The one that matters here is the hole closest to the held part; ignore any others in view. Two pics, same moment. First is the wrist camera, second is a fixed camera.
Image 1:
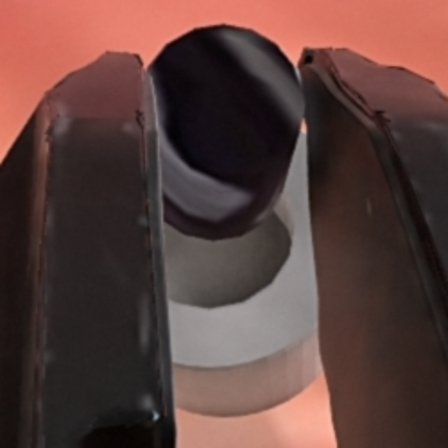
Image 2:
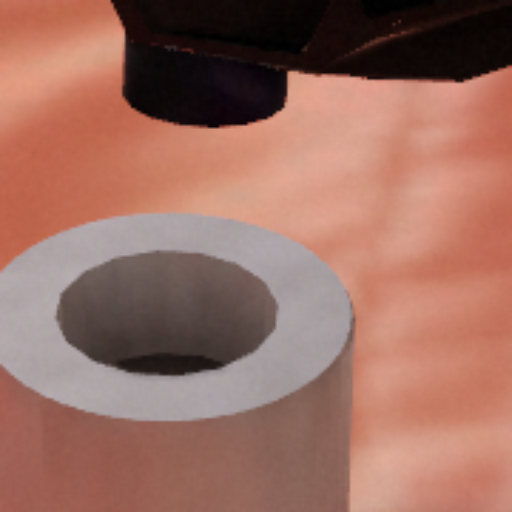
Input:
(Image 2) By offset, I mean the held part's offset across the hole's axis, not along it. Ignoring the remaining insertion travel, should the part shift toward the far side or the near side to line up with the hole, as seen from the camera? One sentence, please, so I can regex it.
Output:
It should shift toward the near side.
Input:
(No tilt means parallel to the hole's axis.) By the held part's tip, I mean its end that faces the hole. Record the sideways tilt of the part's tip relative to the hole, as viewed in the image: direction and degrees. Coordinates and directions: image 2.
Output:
Left, 2.3°
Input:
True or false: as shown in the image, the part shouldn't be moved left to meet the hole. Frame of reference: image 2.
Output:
False
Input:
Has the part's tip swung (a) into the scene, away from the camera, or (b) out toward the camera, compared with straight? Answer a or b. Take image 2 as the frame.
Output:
b
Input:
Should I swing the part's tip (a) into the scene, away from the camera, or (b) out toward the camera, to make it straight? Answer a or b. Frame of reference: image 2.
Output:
a
